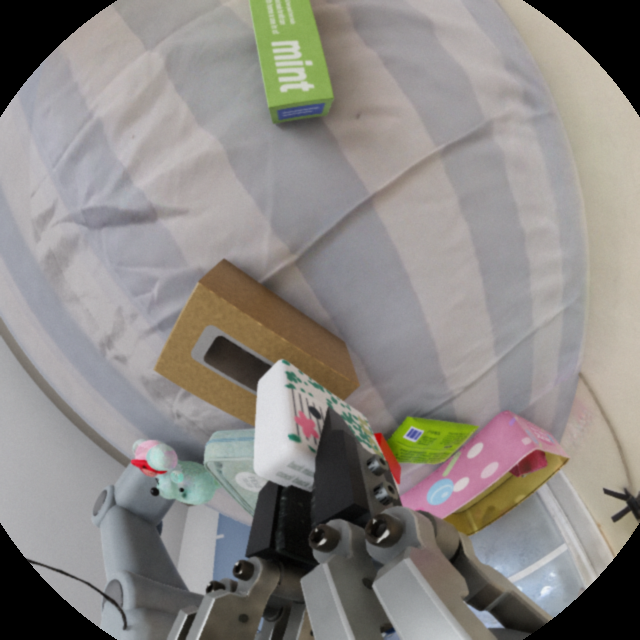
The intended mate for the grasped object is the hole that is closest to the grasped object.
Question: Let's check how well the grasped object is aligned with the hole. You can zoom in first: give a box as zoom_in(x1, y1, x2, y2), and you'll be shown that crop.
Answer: zoom_in(160, 230, 480, 550)
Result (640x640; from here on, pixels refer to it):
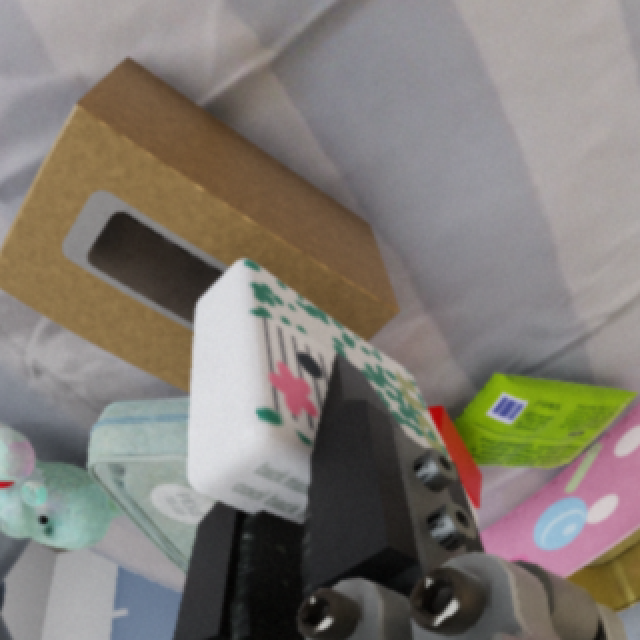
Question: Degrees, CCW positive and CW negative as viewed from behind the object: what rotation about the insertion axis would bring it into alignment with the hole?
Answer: 6°
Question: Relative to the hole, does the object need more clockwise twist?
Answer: No.
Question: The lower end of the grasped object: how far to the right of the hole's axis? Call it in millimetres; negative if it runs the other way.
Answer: +29.6
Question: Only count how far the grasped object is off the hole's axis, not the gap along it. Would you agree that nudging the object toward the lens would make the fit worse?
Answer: Yes
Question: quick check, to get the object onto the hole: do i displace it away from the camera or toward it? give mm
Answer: away from the camera, 3.0 mm
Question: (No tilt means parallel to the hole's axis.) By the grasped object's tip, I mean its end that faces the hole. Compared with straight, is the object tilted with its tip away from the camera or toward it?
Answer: It's tilted with its tip away from the camera.
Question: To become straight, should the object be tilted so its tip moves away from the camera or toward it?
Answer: It should be tilted so its tip moves toward the camera.
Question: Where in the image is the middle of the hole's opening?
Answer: (194, 291)
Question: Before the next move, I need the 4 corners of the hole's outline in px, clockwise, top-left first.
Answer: (116, 207), (303, 317), (261, 359), (83, 260)
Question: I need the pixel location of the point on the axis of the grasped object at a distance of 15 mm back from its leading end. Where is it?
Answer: (321, 384)
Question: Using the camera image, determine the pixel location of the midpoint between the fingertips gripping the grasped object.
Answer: (318, 381)
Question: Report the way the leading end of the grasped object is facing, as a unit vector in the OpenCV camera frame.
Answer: [-0.16, -0.35, 0.92]
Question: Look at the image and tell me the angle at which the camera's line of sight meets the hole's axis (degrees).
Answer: 39°
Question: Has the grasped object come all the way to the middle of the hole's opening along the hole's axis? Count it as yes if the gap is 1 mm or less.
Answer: no
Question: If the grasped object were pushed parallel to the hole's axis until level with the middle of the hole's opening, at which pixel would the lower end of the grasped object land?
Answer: (304, 287)
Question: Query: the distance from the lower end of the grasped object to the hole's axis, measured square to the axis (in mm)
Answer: 29.8 mm
